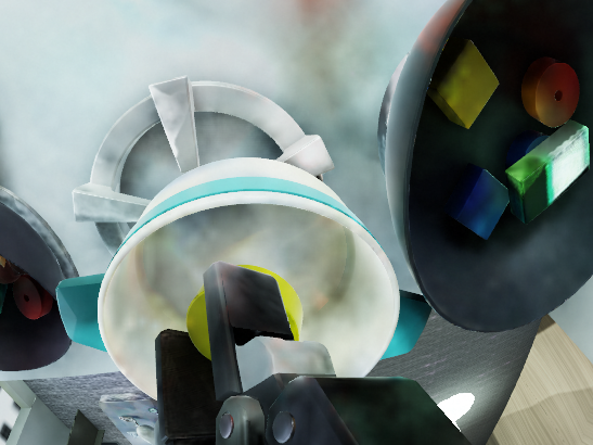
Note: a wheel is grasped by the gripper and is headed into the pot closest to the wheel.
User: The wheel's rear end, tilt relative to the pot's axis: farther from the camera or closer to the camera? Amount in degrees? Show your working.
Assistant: Leading end at [249, 310]
10 mm back along its center line: [242, 328]
If it were straight, that would be at [251, 330]
The difference has a component of 1.9 px closer to the camera
At about 2.22 px/mm, that's 1.9 / 2.22 = 0.9 mm
Its rear end leans asin(0.9 / 10) = 5° that way, so its leading end points farther from the camera
Final answer: 5° closer

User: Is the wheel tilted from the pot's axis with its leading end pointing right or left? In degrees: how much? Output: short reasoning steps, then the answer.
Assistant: Leading end at [249, 310]
10 mm back along its center line: [242, 328]
If it were straight, that would be at [251, 330]
The difference has a component of 8.3 px left
At about 3.12 px/mm, that's 8.3 / 3.12 = 2.7 mm
Its rear end leans asin(2.7 / 10) = 16° that way, so its leading end points right
Final answer: 16° right

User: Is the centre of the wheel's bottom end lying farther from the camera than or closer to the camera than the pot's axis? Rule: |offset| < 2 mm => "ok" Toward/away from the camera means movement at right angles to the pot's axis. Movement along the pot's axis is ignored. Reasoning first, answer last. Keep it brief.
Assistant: Leading end at [249, 310], pot at [251, 342]
Gap along the axis ≈ 5.8 mm
Pushed straight in, it lands at [249, 300]
Its miss has a component of 42.6 px closer to the camera
Scale that way ≈ 1.94 px/mm
Offset = 42.6 / 1.94 = 22.0 mm
Final answer: Closer
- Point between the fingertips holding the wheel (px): [213, 305]
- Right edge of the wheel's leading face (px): [303, 314]
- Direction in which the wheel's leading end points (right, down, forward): [0.23, -0.36, 0.90]
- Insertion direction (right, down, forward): [-0.04, -0.43, 0.90]
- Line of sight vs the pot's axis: 46°
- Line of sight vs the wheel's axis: 38°
